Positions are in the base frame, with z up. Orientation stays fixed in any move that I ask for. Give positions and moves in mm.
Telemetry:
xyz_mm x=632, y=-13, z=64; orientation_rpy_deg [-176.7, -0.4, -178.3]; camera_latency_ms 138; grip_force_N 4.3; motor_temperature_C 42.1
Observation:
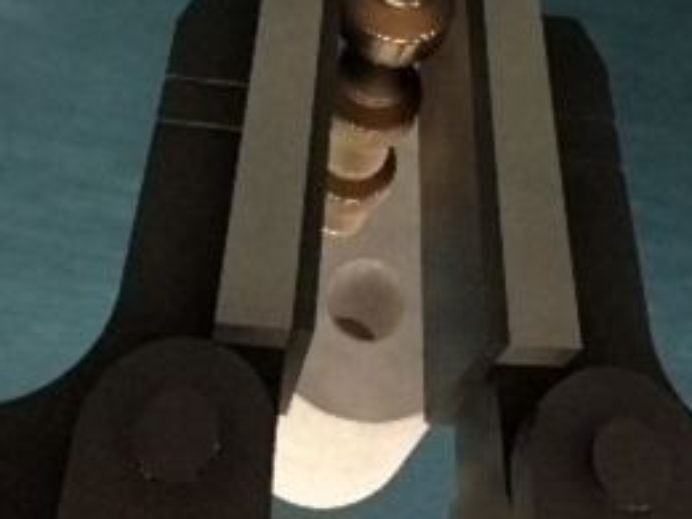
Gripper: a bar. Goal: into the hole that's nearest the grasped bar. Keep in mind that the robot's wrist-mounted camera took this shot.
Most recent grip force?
4.3 N
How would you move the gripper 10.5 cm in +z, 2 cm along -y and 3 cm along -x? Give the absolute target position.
x=602, y=-33, z=169
